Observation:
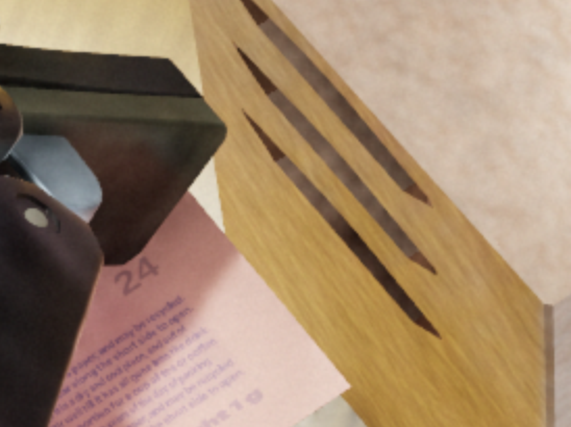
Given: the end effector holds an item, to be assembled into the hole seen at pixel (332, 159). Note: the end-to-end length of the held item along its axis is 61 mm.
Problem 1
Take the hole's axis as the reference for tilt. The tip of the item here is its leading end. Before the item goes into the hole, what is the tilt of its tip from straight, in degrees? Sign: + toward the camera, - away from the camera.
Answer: +4°
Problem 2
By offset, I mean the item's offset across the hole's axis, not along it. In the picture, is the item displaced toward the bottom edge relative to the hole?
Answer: Yes
